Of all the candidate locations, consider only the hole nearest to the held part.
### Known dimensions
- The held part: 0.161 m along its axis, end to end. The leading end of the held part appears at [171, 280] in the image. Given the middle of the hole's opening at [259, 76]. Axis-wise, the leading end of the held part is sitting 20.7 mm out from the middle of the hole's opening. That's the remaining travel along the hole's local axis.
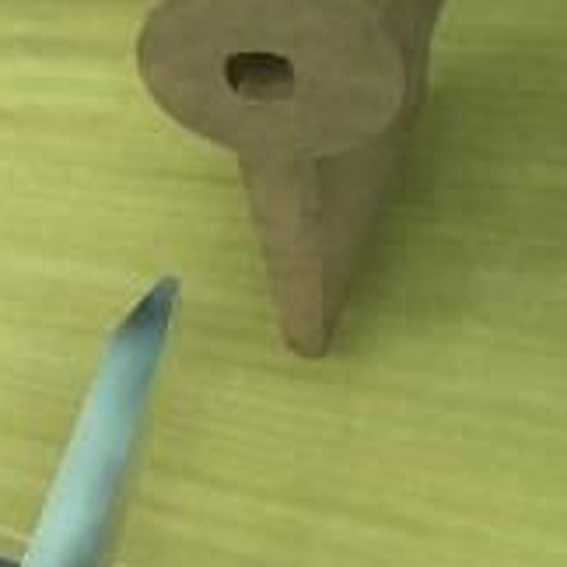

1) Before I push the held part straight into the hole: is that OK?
No. Tilt the held part's tail end 4° to the left and 3° further from the camera, pivoting on its leading end. Then push it straight in.
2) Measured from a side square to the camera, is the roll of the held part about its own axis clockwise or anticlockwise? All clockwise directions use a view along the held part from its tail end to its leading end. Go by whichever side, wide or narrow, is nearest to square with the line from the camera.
Anticlockwise
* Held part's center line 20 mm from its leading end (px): [83, 522]
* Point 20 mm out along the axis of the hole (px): [169, 273]
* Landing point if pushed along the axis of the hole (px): [265, 75]
